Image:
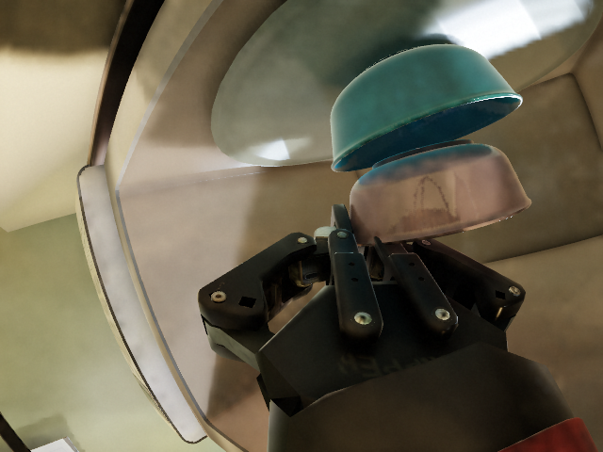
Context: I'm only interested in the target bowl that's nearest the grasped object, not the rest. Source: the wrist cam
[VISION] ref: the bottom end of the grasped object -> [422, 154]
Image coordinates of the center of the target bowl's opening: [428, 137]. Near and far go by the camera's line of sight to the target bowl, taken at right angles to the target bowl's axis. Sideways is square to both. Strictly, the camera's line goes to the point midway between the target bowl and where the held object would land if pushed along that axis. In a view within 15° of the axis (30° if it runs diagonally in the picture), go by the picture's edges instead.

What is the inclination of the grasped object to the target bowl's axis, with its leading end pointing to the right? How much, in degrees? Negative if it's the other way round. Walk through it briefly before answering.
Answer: Leading end at [422, 154]
30 mm back along its center line: [434, 202]
If it were straight, that would be at [439, 201]
The difference has a component of 4.3 px to the left
At about 1.61 px/mm, that's 4.3 / 1.61 = 2.7 mm
Its back end leans asin(2.7 / 30) = 5° that way, so its leading end points to the right
Answer: 5
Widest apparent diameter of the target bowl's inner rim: 196 px
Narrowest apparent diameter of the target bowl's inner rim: 32 px
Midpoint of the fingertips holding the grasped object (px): [346, 218]
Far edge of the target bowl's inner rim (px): [430, 148]
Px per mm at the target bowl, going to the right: 1.7
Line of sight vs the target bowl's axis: 82°
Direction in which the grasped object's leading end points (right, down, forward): [-0.24, -0.97, -0.03]
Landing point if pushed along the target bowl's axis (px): [418, 144]
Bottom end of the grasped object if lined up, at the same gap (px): [432, 148]
